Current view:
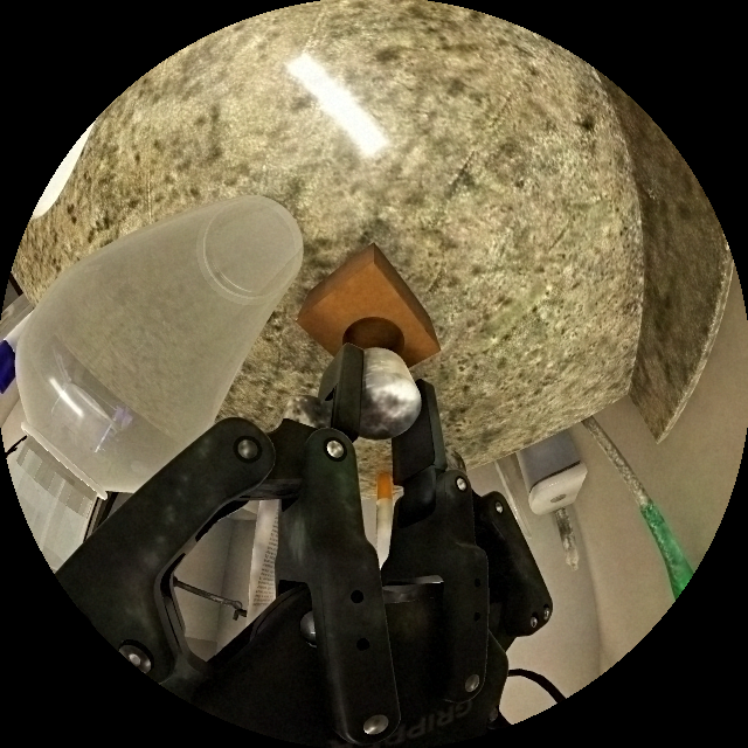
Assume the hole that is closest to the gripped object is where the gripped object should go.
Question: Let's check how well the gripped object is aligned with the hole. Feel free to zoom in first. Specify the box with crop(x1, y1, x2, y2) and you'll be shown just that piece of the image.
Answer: crop(250, 260, 480, 490)
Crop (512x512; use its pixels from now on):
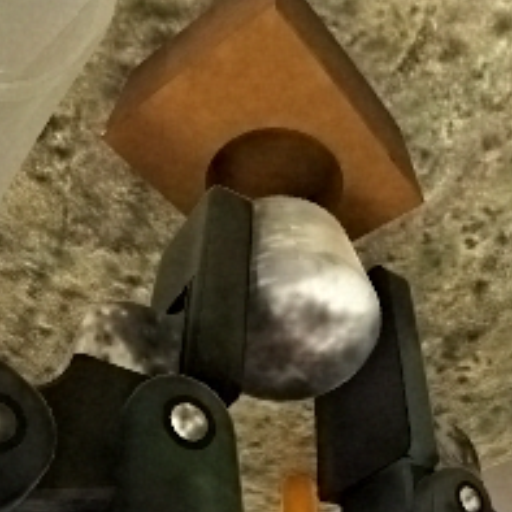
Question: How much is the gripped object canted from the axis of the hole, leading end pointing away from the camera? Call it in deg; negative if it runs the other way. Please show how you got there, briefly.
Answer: Leading end at (275, 267)
20 mm back along its center line: (292, 334)
If it were straight, that would be at (275, 354)
The difference has a component of 16.9 px toward the camera
At about 3.92 px/mm, that's 16.9 / 3.92 = 4.3 mm
Its back end leans asin(4.3 / 20) = 12° that way, so its leading end points away from the camera
Final answer: 12
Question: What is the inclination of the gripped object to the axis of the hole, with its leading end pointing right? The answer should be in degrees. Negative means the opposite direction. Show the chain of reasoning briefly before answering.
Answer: Leading end at (275, 267)
20 mm back along its center line: (292, 334)
If it were straight, that would be at (275, 354)
The difference has a component of 17.4 px right
At about 6.38 px/mm, that's 17.4 / 6.38 = 2.7 mm
Its back end leans asin(2.7 / 20) = 8° that way, so its leading end points left
Final answer: -8
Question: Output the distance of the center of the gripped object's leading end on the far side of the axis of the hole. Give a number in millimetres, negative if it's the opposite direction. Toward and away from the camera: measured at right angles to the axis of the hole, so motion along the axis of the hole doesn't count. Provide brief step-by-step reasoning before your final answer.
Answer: Leading end at (275, 267), hole at (274, 187)
Gap along the axis ≈ 29.9 mm
Pushed straight in, it lands at (274, 173)
Its miss has a component of 13.9 px toward the camera
Scale that way ≈ 3.62 px/mm
Offset = 13.9 / 3.62 = 3.8 mm
Final answer: -3.8
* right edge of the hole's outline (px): (343, 187)
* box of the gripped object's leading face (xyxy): [196, 195, 350, 329]
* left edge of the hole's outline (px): (205, 187)
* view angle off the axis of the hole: 36°
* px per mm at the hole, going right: 4.4
